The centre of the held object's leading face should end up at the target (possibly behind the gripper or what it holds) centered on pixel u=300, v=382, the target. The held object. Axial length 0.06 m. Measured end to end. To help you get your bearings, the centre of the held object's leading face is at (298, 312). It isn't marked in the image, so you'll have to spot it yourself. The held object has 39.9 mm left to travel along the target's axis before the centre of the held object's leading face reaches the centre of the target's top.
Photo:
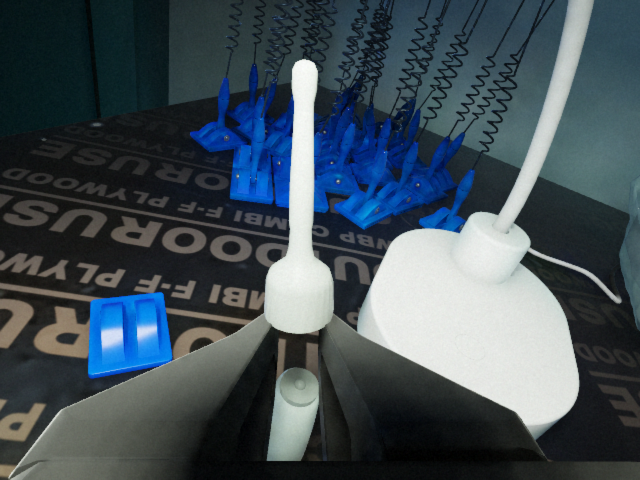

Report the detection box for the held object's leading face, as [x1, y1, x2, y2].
[264, 294, 333, 334]
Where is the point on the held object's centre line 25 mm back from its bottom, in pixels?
(301, 224)
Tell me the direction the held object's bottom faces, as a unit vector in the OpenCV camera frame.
[-0.04, 0.91, 0.41]
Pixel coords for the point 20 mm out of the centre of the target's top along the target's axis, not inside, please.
(314, 345)
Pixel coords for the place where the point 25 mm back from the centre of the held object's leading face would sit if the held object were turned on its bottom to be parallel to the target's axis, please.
(321, 238)
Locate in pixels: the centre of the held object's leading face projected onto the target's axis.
(330, 301)
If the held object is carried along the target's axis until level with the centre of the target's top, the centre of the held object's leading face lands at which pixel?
(273, 395)
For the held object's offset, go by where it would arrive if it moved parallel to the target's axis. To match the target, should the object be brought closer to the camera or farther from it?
Farther
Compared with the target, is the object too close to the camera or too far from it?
Too close
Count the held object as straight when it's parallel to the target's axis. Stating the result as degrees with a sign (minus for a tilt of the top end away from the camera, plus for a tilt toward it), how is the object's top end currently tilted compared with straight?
-10°
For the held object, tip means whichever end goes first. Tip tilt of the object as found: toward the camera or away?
As found, the tip is tilted 10° toward the camera.
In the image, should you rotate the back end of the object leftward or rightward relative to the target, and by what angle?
Rightward, 13°
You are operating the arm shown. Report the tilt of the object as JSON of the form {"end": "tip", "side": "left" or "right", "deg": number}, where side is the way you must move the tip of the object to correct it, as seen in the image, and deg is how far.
{"end": "tip", "side": "left", "deg": 13}
